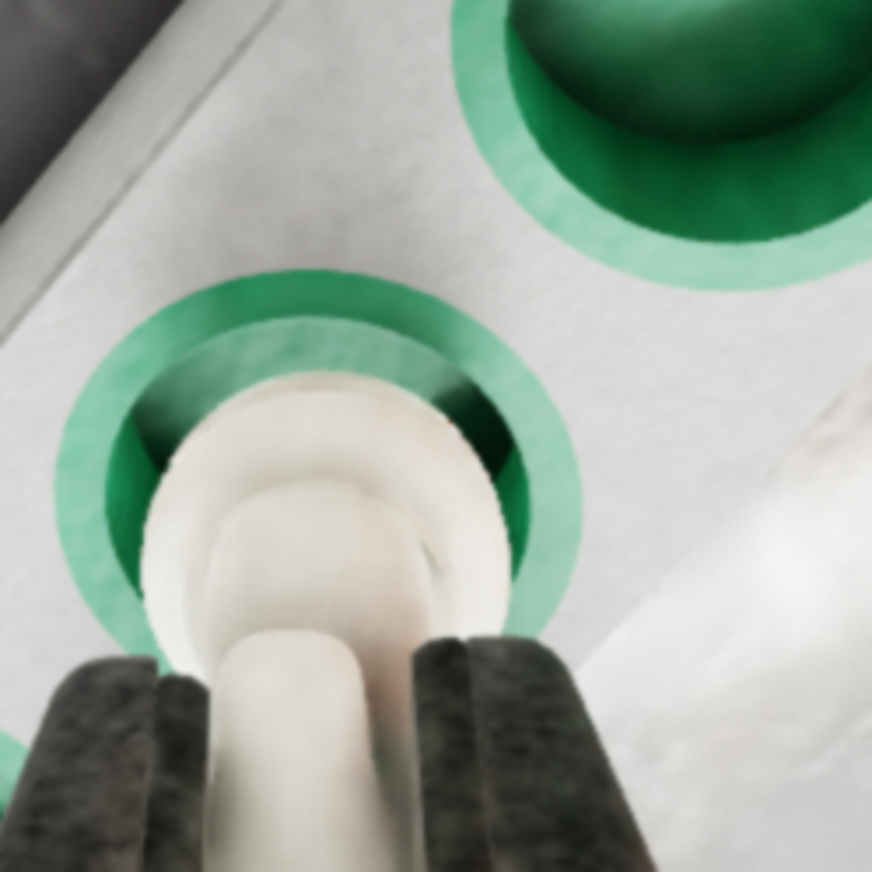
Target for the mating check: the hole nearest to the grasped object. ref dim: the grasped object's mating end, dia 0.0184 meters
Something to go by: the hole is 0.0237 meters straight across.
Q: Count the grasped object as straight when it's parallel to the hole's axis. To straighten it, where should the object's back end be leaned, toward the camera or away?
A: It should be leaned away from the camera.

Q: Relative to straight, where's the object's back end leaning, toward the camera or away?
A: It's leaning toward the camera.

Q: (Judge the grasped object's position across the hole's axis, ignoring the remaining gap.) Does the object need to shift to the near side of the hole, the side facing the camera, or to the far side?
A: far

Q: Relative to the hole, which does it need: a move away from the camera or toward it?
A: away

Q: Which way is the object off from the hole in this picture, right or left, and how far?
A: Right, 1 mm

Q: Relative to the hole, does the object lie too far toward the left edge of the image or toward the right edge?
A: It lies too far toward the right edge.
